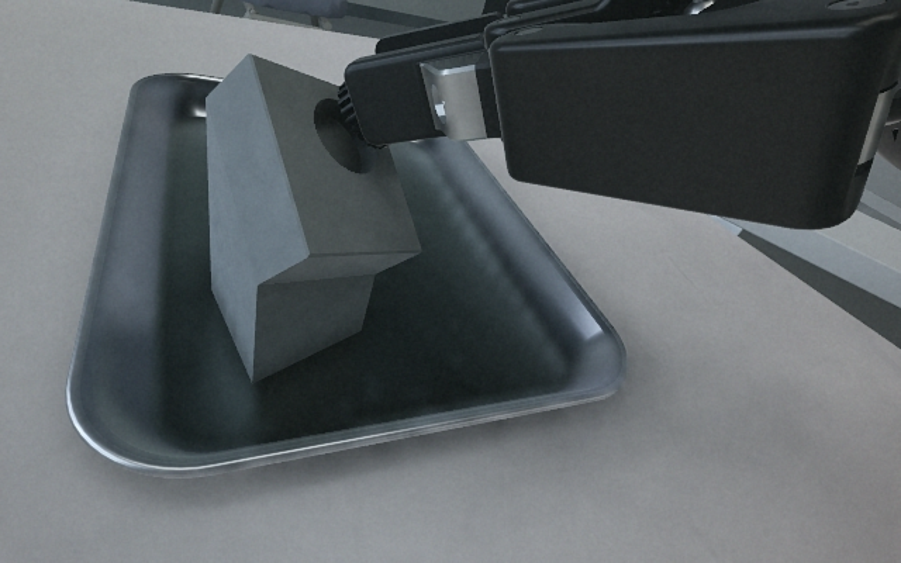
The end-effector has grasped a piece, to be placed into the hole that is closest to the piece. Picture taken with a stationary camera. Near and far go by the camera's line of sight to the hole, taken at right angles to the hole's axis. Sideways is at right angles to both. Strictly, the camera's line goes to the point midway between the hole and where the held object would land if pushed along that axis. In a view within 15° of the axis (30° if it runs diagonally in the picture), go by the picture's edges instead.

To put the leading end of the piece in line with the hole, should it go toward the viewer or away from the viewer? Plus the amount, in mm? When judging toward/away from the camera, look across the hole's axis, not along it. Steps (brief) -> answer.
Leading end at (363, 116), hole at (347, 136)
Gap along the axis ≈ 2.9 mm
Pushed straight in, it lands at (357, 121)
Its miss has a component of 16.7 px away from the viewer
Scale that way ≈ 1.86 px/mm
Offset = 16.7 / 1.86 = 9.0 mm
=> 9.0 mm toward
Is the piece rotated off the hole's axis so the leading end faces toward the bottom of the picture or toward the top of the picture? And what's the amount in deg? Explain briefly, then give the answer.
Leading end at (363, 116)
10 mm back along its center line: (388, 100)
If it were straight, that would be at (387, 99)
The difference has a component of 1.1 px toward the bottom of the picture
At about 3.69 px/mm, that's 1.1 / 3.69 = 0.3 mm
Its rear end leans asin(0.3 / 10) = 2° that way, so its leading end points toward the top of the picture
=> 2° up
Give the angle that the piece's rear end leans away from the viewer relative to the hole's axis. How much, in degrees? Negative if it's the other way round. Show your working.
If it were straight, the piece would be seen about 58° from end-on
It's seen about 60° from end-on
Its rear end leans 60 - 58 = 2° away from the viewer, so its leading end points toward the viewer
=> 2
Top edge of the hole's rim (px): (321, 100)
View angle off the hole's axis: 55°
